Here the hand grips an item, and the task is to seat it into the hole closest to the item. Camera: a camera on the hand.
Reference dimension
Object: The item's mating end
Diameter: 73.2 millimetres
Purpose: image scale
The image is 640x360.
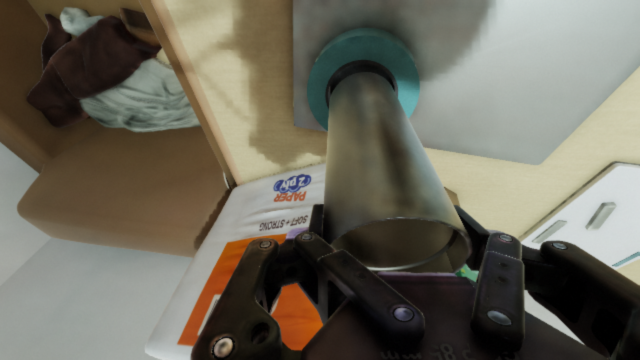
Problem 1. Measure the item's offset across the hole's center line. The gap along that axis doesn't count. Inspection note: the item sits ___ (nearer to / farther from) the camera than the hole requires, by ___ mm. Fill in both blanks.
Farther from, 4.0 mm
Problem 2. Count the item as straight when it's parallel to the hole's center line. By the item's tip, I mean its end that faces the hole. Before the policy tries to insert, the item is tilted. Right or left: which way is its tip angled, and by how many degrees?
Left, 8 degrees
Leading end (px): (361, 104)
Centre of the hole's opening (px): (360, 97)
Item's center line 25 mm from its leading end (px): (363, 115)
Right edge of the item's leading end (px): (393, 104)
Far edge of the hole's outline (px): (357, 125)
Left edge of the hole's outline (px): (328, 95)
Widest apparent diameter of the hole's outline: 67 px
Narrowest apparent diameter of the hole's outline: 62 px
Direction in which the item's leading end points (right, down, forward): [0.03, -0.68, 0.73]
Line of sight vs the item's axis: 27°
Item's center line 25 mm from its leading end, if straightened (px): (360, 116)
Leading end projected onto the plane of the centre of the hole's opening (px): (361, 100)
